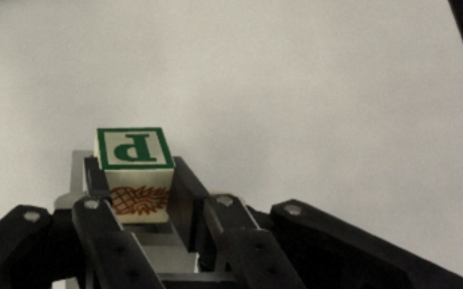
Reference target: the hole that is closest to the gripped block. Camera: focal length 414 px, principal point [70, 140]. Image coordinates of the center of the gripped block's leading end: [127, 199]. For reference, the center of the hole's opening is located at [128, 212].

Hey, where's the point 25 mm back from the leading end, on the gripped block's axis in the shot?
[132, 155]

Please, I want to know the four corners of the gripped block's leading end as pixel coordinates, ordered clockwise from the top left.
[93, 178], [154, 177], [167, 223], [97, 224]

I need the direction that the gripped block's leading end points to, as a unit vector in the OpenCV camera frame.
[0.00, 0.81, 0.58]

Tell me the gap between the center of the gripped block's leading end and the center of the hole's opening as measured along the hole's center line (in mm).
5 mm

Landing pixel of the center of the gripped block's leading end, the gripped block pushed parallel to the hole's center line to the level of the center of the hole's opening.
[127, 210]

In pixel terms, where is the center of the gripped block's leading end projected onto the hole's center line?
[129, 201]

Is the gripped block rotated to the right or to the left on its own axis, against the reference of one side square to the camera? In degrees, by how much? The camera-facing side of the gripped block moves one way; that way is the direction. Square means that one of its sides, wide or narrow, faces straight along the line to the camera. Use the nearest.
right, 12°

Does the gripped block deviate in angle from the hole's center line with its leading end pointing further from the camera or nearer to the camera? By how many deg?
further, 15°

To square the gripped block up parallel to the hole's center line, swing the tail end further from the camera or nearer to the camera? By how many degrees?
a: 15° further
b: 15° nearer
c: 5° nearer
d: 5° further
a

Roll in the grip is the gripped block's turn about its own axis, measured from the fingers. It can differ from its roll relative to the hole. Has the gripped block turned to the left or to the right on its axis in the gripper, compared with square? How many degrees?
left, 1°
